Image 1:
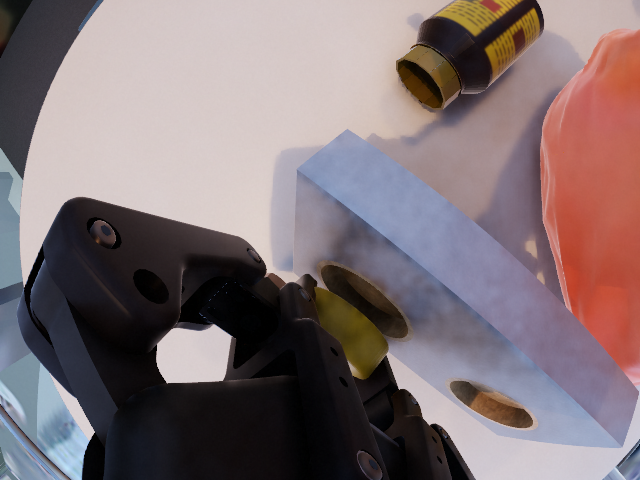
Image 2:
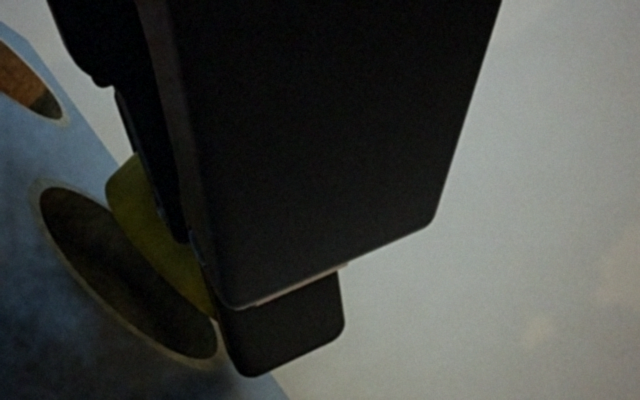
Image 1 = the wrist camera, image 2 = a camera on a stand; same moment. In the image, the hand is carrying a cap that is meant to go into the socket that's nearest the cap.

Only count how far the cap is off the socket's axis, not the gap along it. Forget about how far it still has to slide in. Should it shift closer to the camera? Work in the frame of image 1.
Yes
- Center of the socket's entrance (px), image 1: (362, 304)
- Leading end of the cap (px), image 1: (349, 319)
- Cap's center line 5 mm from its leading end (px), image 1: (342, 328)
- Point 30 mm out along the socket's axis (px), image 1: (312, 362)
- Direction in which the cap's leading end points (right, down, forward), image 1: [0.65, -0.66, 0.37]
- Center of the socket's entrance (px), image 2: (134, 270)
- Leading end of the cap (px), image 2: (182, 259)
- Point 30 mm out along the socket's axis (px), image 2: (251, 157)
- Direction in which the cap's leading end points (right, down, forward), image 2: [-0.73, 0.69, 0.04]
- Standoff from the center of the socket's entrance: 5.8 mm
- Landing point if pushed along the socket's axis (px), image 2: (161, 280)
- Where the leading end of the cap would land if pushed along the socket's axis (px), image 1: (358, 309)

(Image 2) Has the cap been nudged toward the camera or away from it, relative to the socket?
Away from it

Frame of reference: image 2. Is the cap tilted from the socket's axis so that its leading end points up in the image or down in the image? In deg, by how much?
Up, 0.5°
